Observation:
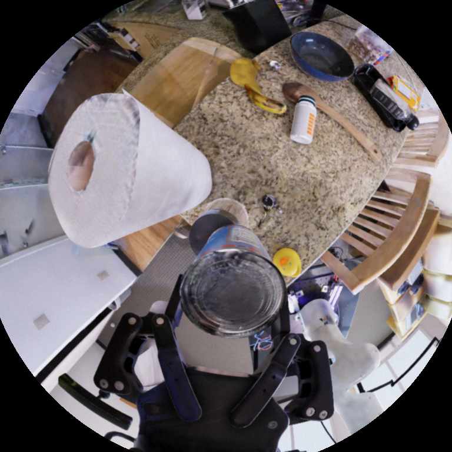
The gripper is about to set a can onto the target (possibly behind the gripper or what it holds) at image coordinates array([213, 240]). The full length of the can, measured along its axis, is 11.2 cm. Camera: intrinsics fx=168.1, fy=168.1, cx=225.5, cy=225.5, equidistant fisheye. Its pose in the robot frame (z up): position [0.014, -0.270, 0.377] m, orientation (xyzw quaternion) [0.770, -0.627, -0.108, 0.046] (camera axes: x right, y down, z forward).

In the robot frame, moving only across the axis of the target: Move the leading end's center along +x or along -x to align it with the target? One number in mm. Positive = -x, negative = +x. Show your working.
Move right ≈ -31.5 mm, along [-0.15, -0.99, 0.00]
Move to the far side ≈ -2.2 mm, along [-0.99, 0.15, 0.00]
x: -31.5 × -0.15 + -2.2 × -0.99 = 6.9 mm
Answer: -6.9
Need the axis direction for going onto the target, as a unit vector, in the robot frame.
[0.00, 0.00, -1.00]
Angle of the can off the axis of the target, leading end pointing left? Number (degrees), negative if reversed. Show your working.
Leading end at (234, 253)
50 mm back along its center line: (233, 267)
If it were straight, that would be at (230, 270)
The difference has a component of 1.3 px right
At about 0.98 px/mm, that's 1.3 / 0.98 = 1.3 mm
Its back end leans asin(1.3 / 50) = 1° that way, so its leading end points left
Answer: 1
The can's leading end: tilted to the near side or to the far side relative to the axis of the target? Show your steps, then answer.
If it were straight, the can would be seen about 21° from end-on
It's seen about 17° from end-on
Its back end leans 21 - 17 = 4° to the near side, so its leading end points to the far side
Answer: Far side
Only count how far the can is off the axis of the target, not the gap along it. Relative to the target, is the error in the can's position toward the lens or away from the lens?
Away from the lens
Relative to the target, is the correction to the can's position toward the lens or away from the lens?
Toward the lens
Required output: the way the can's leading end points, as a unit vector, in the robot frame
[-0.08, 0.04, -1.00]
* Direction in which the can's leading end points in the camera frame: [0.05, -0.14, 0.99]
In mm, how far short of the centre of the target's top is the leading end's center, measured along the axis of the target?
Hard to tell from this far: probably 5 to 29 mm. A closer look would help.
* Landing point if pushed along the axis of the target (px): (234, 249)
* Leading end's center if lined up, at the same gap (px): (211, 243)
